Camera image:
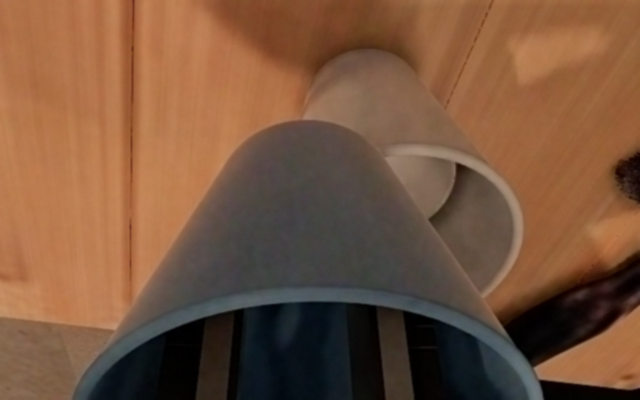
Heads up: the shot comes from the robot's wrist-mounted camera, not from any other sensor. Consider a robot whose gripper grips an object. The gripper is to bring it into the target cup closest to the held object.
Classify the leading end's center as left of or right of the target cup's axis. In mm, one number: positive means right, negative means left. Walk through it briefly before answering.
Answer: Leading end at (306, 191), target cup at (391, 256)
Gap along the axis ≈ 4.8 mm
Pushed straight in, it lands at (306, 181)
Its miss has a component of 76.1 px left
Scale that way ≈ 3.01 px/mm
Offset = 76.1 / 3.01 = 25.3 mm
=> -25.3
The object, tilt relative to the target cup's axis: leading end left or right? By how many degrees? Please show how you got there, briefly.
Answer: Leading end at (306, 191)
50 mm back along its center line: (307, 321)
If it were straight, that would be at (307, 331)
The difference has a component of 1.4 px right
At about 4.36 px/mm, that's 1.4 / 4.36 = 0.3 mm
Its rear end leans asin(0.3 / 50) = 0° that way
=> 0°
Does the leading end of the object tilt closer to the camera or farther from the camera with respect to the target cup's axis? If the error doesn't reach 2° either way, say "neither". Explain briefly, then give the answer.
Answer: If it were straight, the object would be seen about 40° from end-on
It's seen about 36° from end-on
Its rear end leans 40 - 36 = 4° closer to the camera, so its leading end points farther from the camera
=> Farther
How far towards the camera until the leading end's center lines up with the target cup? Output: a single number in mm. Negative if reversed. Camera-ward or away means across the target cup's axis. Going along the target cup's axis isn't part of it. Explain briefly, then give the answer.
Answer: Leading end at (306, 191), target cup at (391, 256)
Gap along the axis ≈ 4.8 mm
Pushed straight in, it lands at (306, 181)
Its miss has a component of 82.2 px closer to the camera
Scale that way ≈ 2.18 px/mm
Offset = 82.2 / 2.18 = 37.7 mm
=> -37.7
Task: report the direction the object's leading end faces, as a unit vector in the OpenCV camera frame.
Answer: [-0.02, -0.60, 0.80]
